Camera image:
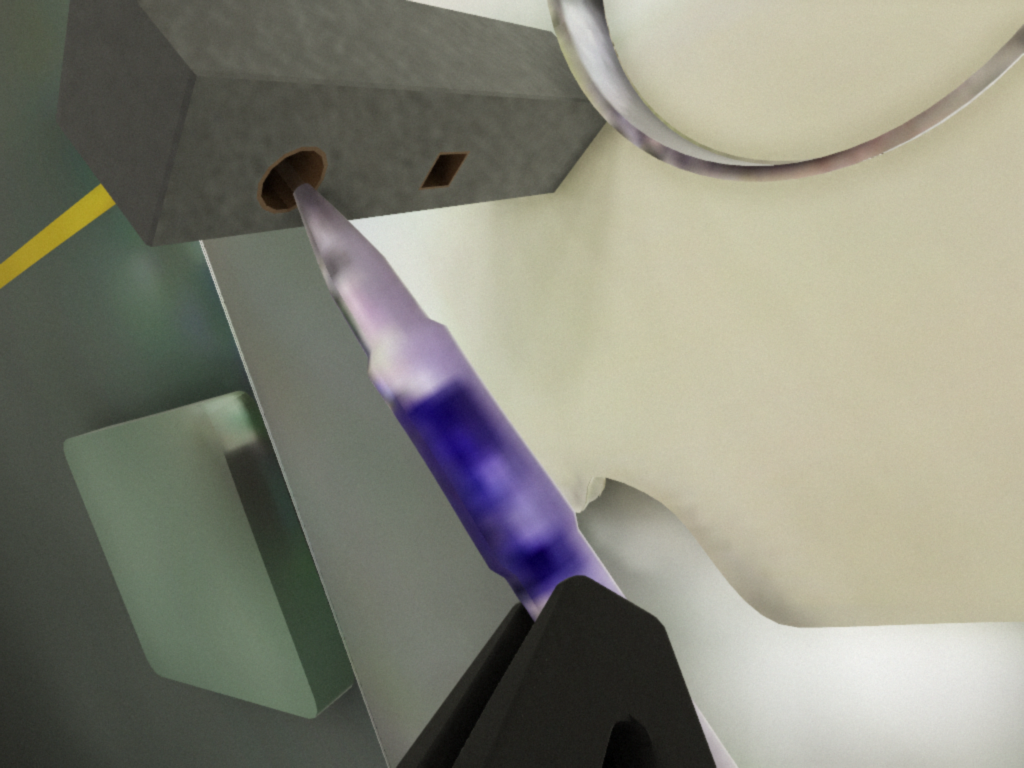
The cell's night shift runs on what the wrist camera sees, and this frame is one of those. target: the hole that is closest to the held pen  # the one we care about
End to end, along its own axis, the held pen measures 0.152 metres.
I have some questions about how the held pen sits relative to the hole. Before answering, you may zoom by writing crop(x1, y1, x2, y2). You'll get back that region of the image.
crop(190, 90, 510, 410)
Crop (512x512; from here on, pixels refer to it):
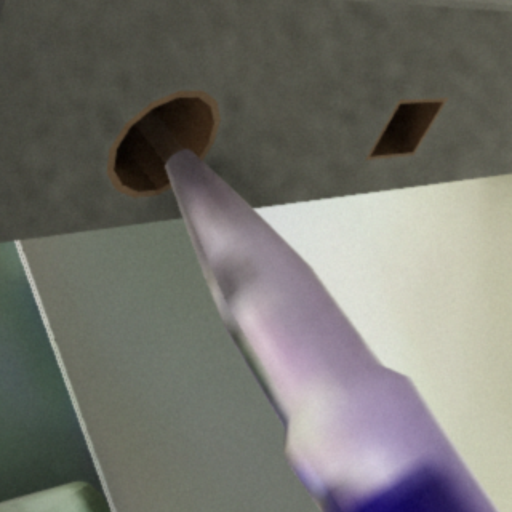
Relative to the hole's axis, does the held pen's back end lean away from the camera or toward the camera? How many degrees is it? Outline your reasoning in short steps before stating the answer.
If it were straight, the held pen would be seen about 56° from end-on
It's seen about 61° from end-on
Its back end leans 61 - 56 = 5° away from the camera, so its leading end points toward the camera
=> 5° away
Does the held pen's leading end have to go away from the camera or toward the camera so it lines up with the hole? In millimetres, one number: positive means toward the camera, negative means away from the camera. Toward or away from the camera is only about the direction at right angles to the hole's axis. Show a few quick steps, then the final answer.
Leading end at (178, 160), hole at (167, 145)
Gap along the axis ≈ 1.8 mm
Pushed straight in, it lands at (166, 145)
Its miss has a component of 1.3 px toward the camera
Scale that way ≈ 7.43 px/mm
Offset = 1.3 / 7.43 = 0.2 mm
=> -0.2
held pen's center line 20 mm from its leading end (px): (309, 354)
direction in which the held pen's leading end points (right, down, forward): [-0.56, -0.82, 0.11]
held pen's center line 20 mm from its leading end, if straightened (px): (321, 336)
